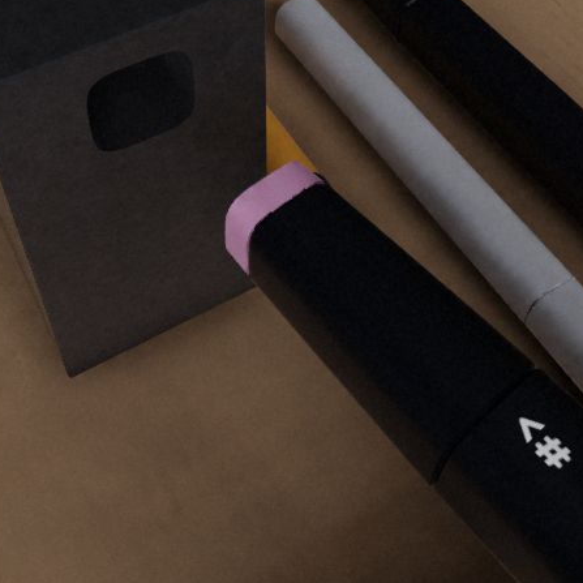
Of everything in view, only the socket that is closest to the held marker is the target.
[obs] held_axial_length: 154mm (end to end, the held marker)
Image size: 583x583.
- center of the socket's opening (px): (142, 102)
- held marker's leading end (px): (259, 202)
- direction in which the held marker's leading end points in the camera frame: [-0.64, -0.57, 0.51]
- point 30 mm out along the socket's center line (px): (247, 267)
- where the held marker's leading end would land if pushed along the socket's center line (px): (182, 89)
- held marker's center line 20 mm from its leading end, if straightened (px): (345, 329)
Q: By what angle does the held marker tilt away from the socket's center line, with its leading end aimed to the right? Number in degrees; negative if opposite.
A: -9.9
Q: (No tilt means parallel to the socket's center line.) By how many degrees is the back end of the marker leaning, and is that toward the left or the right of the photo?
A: 9.9°, toward the right.
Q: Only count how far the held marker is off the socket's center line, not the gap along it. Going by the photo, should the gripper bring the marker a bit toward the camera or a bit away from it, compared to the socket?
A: A bit toward the camera, 2 mm.
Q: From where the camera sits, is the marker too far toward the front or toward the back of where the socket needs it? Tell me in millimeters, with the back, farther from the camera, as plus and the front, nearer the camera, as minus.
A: +2 mm
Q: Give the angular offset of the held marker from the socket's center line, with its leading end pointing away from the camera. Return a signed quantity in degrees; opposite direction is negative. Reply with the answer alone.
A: -5.2
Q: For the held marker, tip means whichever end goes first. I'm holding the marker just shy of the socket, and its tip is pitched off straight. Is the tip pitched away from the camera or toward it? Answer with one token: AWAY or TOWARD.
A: TOWARD
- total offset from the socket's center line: 0.006 m
